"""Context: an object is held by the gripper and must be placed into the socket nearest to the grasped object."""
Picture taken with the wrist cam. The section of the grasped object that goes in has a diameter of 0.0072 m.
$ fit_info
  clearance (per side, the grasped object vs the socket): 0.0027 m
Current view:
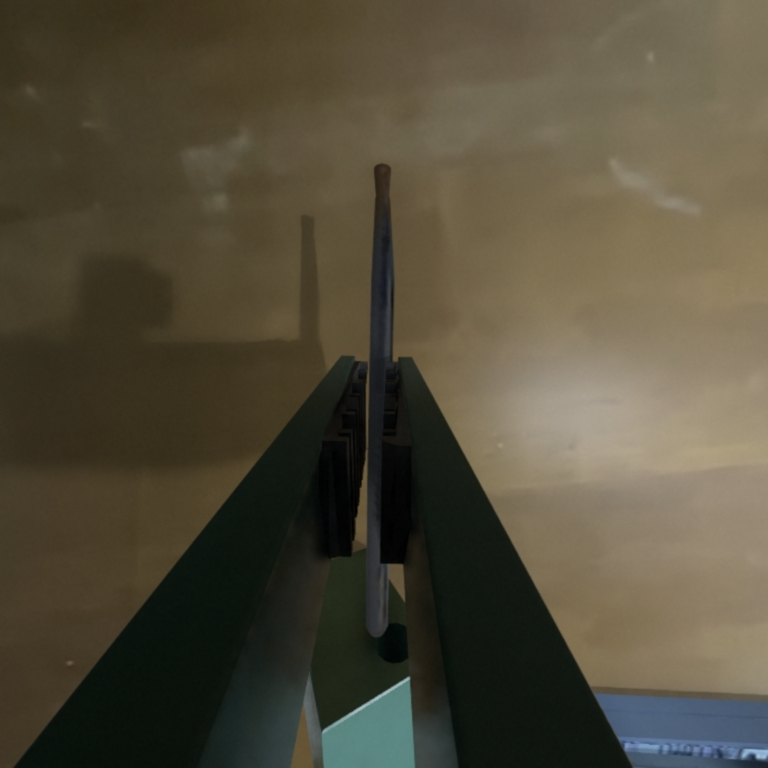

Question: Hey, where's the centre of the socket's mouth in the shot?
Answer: (394, 641)

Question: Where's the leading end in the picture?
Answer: (376, 629)

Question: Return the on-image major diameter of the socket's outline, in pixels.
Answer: 41 px

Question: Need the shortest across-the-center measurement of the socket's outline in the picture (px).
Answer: 40 px

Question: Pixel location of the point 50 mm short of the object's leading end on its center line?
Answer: (378, 480)

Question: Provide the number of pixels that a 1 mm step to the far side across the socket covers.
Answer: 3.2

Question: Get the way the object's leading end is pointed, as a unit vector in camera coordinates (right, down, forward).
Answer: [-0.01, 1.00, 0.07]

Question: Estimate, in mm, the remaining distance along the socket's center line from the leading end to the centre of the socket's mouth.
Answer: 1.8 mm

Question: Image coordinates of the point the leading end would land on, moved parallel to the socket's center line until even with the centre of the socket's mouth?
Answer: (376, 634)

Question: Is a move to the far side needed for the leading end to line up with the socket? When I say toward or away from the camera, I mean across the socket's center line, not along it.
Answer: no

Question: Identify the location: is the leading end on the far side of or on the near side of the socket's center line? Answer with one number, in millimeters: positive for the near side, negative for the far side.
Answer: -2.7

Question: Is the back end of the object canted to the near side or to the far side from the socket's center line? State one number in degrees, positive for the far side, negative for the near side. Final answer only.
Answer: 0

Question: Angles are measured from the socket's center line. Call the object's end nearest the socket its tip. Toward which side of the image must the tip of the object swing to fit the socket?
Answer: Right

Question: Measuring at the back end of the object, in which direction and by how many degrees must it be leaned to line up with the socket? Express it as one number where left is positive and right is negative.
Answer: +3°

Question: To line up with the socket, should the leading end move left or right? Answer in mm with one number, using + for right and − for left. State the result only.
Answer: 5.6

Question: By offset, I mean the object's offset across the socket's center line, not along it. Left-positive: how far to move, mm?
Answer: -5.6 mm

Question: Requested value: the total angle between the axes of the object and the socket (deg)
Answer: 3°
